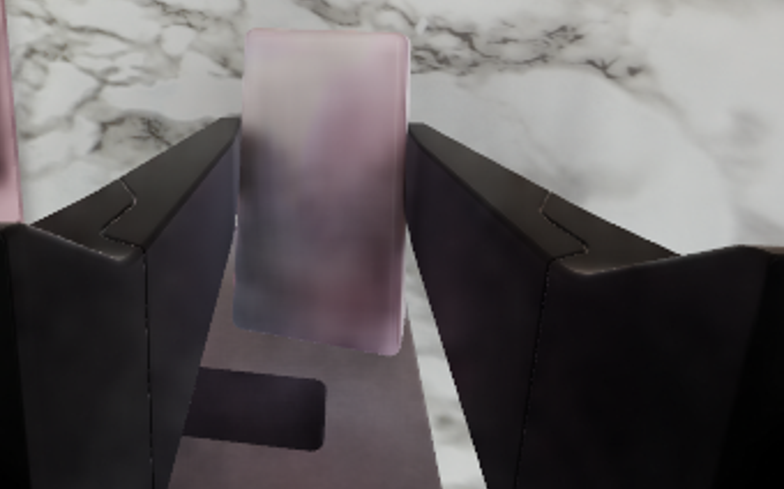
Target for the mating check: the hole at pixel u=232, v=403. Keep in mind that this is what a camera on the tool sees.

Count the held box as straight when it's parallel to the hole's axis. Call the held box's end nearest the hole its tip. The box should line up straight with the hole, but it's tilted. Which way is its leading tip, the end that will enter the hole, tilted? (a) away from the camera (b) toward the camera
b

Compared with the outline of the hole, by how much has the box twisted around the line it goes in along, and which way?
Clockwise, 10°.

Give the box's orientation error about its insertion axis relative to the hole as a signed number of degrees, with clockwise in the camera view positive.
10°

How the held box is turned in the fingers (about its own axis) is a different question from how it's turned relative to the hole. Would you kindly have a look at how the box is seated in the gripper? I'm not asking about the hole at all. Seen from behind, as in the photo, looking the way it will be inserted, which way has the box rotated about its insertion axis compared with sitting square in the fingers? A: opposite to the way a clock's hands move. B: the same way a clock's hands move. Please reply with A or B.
B

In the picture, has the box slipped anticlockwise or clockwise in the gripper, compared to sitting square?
clockwise

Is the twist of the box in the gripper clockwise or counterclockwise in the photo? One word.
clockwise

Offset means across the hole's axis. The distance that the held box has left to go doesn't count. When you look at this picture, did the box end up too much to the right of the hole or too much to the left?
right

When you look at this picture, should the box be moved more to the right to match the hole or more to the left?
left

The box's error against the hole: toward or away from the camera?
Away
